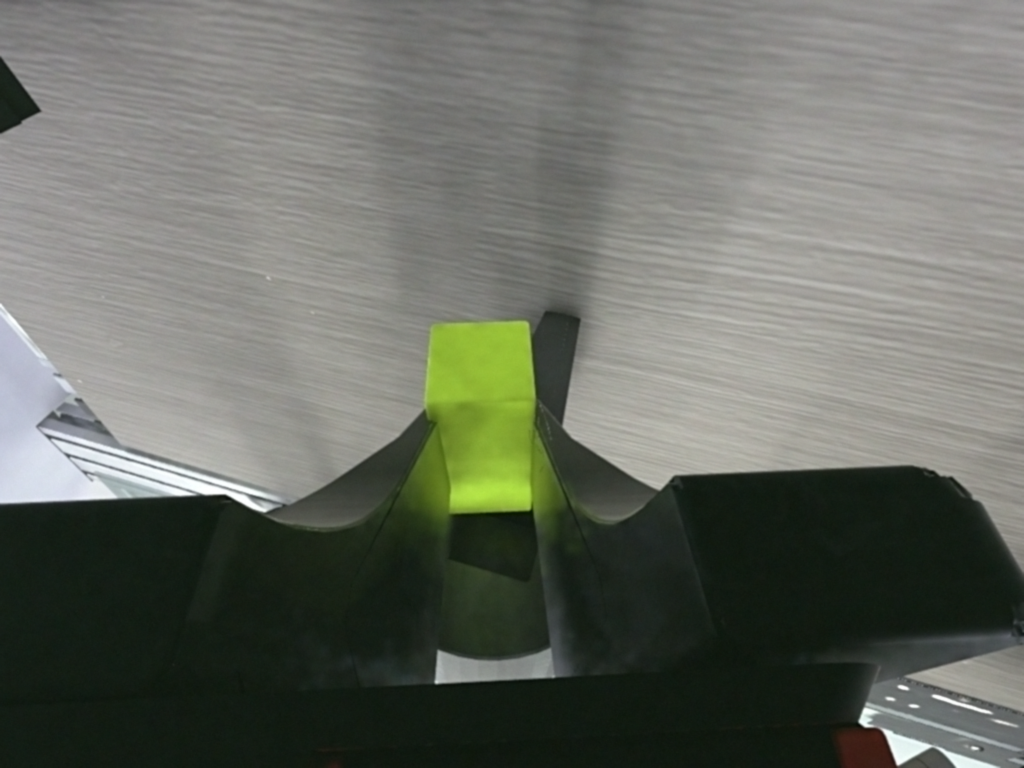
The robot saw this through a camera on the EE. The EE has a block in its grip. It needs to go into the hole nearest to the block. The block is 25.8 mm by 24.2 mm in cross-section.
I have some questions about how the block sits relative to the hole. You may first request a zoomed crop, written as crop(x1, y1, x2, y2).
crop(360, 280, 750, 670)
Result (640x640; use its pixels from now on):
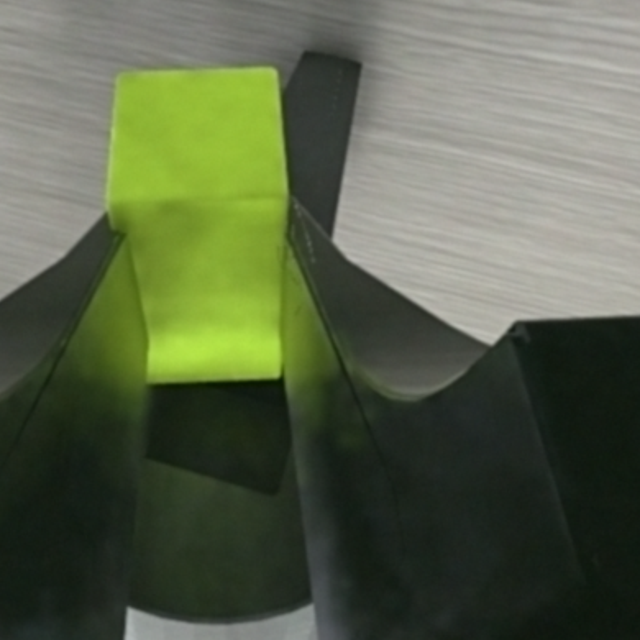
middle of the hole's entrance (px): (220, 391)
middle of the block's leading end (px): (211, 319)
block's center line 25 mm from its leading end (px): (205, 237)
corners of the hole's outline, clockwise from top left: (170, 299), (319, 339), (277, 497), (110, 447)
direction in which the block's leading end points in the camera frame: [0.01, 0.66, 0.75]
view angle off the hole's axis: 27°
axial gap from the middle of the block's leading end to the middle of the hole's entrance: 2.7 mm
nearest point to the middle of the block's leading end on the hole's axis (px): (220, 383)
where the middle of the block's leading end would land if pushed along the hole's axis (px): (211, 326)
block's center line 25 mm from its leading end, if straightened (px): (212, 237)
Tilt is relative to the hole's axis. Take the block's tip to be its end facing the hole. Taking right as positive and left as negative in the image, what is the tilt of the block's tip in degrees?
3°
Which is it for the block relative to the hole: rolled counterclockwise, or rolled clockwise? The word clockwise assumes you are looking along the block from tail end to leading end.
counterclockwise
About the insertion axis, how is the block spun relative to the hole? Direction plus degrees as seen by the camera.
CCW 18°
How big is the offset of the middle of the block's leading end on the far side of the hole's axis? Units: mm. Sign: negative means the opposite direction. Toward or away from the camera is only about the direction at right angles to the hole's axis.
13.0
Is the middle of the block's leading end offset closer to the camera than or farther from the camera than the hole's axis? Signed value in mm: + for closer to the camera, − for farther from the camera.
-13.0
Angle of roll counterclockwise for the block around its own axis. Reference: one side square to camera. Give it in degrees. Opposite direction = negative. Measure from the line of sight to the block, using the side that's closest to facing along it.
-3
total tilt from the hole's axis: 3°
